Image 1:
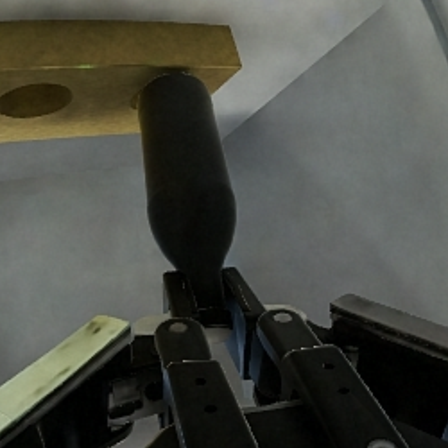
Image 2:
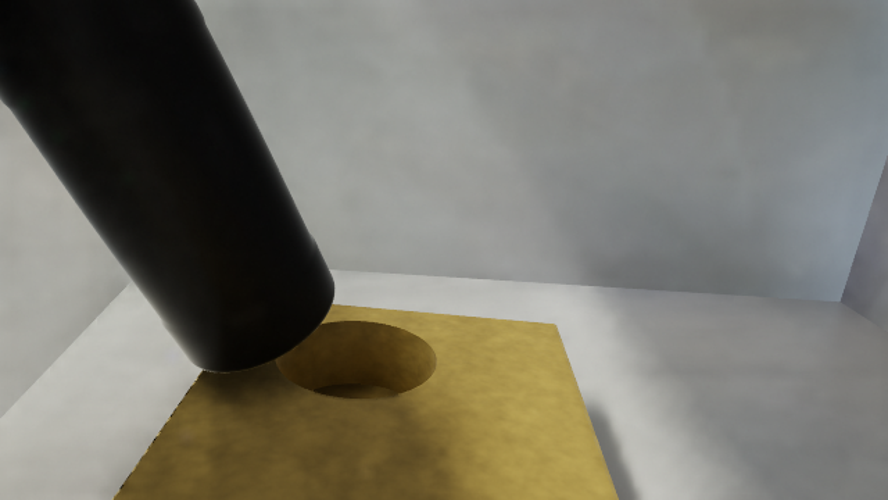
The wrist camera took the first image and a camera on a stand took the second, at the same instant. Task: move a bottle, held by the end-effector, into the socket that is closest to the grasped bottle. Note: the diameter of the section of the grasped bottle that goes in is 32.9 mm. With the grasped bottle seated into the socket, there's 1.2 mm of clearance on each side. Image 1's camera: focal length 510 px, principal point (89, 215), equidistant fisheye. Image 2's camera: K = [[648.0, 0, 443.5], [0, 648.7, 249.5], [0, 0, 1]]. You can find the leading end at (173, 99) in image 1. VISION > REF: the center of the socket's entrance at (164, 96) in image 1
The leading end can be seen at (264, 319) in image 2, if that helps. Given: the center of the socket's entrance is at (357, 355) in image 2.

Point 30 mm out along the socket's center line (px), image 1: (178, 156)
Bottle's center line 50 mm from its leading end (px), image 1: (189, 190)
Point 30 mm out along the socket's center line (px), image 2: (364, 226)
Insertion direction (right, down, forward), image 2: [-0.10, 0.94, 0.33]
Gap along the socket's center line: 10.1 mm
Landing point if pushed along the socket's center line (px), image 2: (264, 363)
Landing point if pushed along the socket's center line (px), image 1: (168, 78)
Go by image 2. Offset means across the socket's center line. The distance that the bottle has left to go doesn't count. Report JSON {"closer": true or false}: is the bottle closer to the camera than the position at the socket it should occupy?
{"closer": true}
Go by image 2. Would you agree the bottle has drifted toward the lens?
Yes
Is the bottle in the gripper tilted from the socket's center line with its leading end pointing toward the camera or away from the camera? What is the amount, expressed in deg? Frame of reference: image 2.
Away, 11°
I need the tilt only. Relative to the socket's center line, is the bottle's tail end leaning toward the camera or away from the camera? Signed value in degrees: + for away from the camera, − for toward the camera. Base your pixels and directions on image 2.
-11
